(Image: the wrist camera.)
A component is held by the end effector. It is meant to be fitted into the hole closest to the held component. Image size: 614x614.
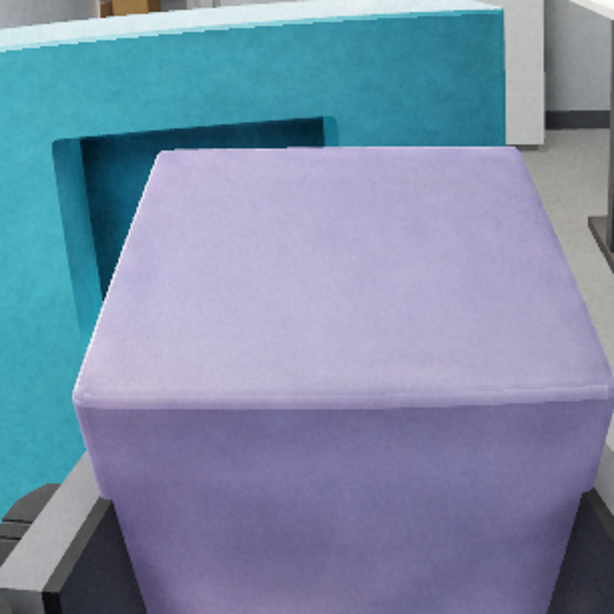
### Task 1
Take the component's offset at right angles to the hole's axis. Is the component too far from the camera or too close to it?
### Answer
Too close to the camera, by 3.9 mm.
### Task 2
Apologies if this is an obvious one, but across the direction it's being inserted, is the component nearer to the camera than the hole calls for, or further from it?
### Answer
nearer
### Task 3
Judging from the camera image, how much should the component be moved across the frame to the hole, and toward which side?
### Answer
21.8 mm toward the left
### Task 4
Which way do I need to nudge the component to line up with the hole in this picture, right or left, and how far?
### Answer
Left, 21.8 mm
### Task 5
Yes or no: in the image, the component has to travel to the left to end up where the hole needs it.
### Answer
Yes
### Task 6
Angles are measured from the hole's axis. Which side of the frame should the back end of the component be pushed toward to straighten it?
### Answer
Right
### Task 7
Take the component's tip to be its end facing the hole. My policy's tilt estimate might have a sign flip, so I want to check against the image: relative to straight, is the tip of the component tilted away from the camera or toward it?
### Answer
The tip is tilted toward the camera.
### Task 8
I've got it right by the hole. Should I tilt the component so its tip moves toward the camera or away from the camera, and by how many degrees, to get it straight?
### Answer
Tip away from the camera, 13°
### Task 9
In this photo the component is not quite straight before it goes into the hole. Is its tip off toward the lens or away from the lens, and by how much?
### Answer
Toward the lens, 13°
